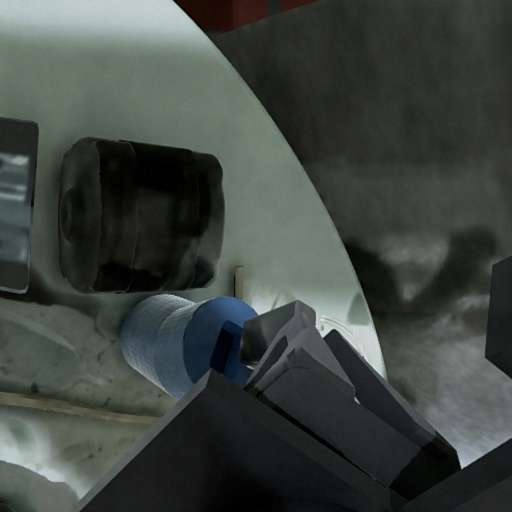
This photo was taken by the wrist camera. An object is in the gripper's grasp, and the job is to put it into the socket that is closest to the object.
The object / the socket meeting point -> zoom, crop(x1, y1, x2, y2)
crop(180, 290, 280, 390)
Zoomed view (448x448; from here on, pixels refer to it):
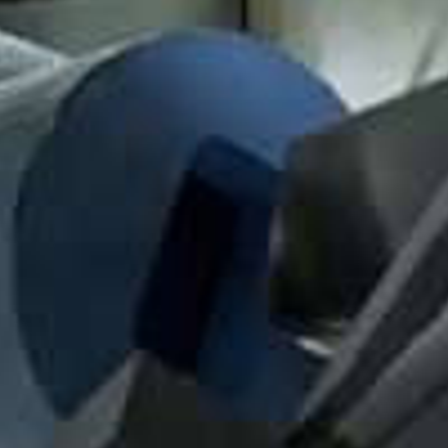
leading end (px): [311, 249]
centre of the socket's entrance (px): [224, 265]
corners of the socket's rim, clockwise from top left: [202, 123], [318, 193], [247, 410], [123, 344]
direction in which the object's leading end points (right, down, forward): [-0.67, 0.35, 0.65]
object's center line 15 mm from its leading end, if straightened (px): [400, 235]
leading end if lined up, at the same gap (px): [310, 252]
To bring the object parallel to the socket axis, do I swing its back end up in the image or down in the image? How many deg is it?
down, 7 degrees
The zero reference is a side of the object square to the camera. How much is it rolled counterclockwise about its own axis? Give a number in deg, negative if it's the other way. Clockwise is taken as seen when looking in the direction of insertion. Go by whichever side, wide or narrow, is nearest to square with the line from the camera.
-35
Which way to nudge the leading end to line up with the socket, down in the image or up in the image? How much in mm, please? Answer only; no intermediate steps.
0 mm
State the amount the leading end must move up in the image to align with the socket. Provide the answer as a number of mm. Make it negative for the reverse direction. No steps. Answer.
0
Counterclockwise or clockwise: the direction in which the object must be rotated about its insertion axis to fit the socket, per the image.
clockwise
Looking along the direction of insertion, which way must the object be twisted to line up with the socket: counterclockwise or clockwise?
clockwise
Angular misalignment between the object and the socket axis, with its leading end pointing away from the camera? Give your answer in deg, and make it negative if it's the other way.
-7
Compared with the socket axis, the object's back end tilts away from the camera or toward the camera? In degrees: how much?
away, 7 degrees
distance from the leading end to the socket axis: 0 mm
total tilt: 10 degrees
